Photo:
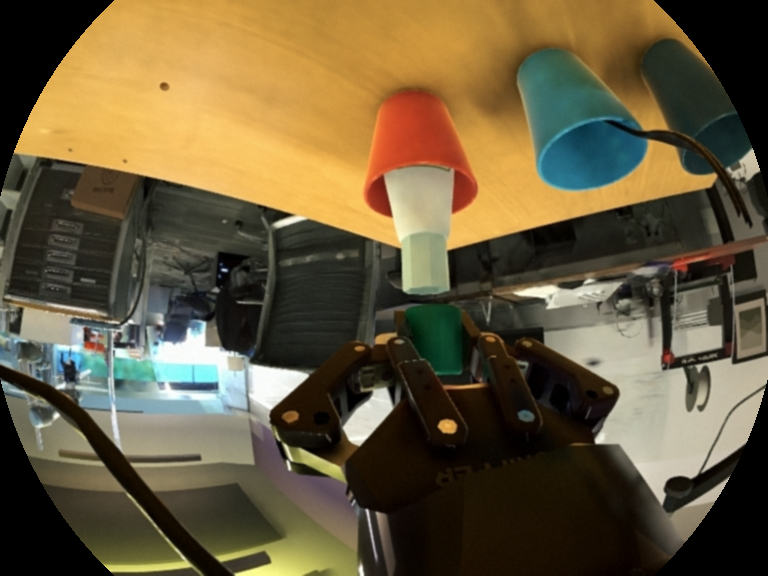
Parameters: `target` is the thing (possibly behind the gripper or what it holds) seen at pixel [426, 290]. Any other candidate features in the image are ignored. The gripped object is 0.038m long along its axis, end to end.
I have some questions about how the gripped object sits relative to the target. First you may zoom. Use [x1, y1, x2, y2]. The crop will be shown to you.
[370, 250, 500, 380]
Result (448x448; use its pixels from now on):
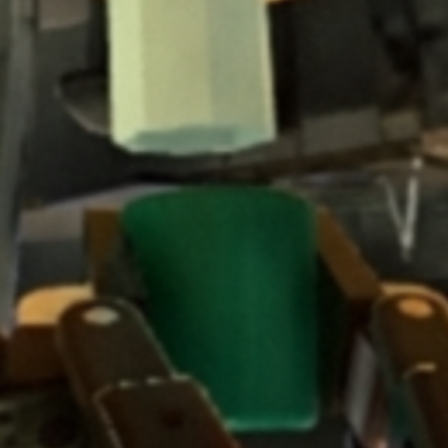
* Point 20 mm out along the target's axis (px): [199, 253]
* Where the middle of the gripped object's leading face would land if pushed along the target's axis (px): [214, 139]
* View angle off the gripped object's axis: 76.5°
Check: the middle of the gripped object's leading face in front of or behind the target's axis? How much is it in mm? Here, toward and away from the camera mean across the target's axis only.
Hard to tell from this view: somewhere between 9.0 mm in front and 6.0 mm behind. I'd look again from closer, or from another side.
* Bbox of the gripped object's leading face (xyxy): [119, 181, 316, 228]
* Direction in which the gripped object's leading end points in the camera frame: [0.03, -0.95, 0.31]
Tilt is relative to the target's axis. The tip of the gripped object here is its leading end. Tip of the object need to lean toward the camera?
Yes
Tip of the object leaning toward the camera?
No
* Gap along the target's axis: 12.1 mm
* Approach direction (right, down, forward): [-0.02, -0.98, 0.19]
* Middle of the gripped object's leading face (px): [218, 207]
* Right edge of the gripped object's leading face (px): [316, 205]
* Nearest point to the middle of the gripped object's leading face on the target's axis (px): [198, 208]
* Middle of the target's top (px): [195, 140]
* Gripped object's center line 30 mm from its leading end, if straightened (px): [223, 380]
